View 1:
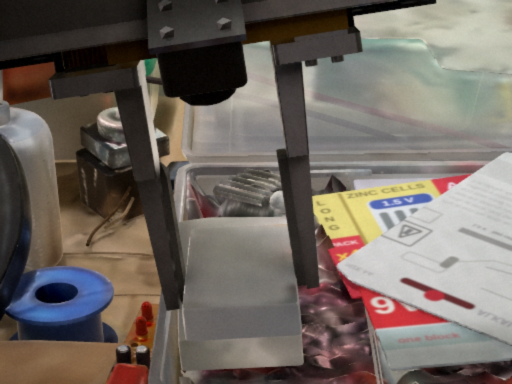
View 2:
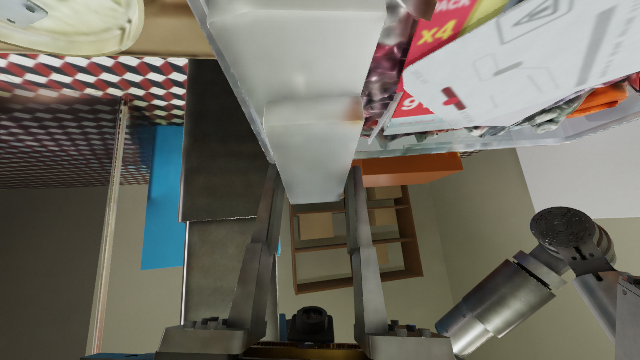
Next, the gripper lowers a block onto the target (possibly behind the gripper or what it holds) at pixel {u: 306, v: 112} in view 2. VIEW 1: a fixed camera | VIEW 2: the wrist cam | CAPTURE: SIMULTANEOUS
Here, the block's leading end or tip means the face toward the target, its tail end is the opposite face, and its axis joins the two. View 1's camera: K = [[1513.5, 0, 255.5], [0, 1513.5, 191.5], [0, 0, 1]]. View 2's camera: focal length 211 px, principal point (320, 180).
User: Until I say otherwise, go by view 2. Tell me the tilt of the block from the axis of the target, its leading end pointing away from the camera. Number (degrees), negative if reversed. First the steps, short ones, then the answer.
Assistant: If it were straight, the block would be seen about 71° from end-on
It's seen about 59° from end-on
Its tail end leans 71 - 59 = 12° closer to the camera, so its leading end points farther from the camera
Final answer: 12

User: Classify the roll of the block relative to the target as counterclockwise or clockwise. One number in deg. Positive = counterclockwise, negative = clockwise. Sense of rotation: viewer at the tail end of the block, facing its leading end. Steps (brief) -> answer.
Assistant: Across its leading end, its midline runs from (281, 160) to (347, 156)
Matched to the target, that would run from (281, 161) to (347, 156)
So it's rolled about 1° clockwise
Final answer: -1

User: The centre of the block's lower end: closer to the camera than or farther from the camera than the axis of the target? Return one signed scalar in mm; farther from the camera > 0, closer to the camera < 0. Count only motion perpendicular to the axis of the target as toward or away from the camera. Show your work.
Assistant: View 2: leading end at (314, 158), target at (306, 112)
View 1: leading end at (243, 292), target at (235, 272)
Let g be the gap along the axis, d the offset away from view 2's camera, and s the offset to the right in view 2
s ≈ 1.9 mm
In view 2 it looks 23.7 mm out along the axis: 0.86 g + 0.51 d - 0.01 s = 23.7
In view 1 it looks -6.7 mm out along the axis: 0.86 g - 0.5 d = -6.7
Solving: g = 9.7 mm, d = 30.1 mm
Final answer: 30.1

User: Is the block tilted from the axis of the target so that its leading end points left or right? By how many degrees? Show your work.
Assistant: Leading end at (314, 158)
10 mm back along its center line: (315, 175)
If it were straight, that would be at (316, 176)
The difference has a component of 0.2 px left
At about 1.92 px/mm, that's 0.2 / 1.92 = 0.1 mm
Its tail end leans asin(0.1 / 10) = 1° that way, so its leading end points right
Final answer: right, 1°
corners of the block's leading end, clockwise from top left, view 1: (192, 256), (292, 251), (302, 335), (184, 341)
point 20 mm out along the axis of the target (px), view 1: (233, 221)
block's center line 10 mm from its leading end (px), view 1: (241, 263)
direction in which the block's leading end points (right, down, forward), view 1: [0.05, 0.96, 0.26]
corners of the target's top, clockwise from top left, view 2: (197, 13), (393, 2), (345, 147), (275, 152)
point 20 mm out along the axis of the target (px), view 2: (310, 159)
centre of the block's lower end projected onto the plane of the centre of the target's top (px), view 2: (313, 141)
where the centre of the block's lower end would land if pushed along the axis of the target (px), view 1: (244, 317)

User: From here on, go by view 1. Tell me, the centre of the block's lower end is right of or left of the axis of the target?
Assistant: right

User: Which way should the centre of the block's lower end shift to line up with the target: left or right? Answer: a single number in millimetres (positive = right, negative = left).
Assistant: -2.3
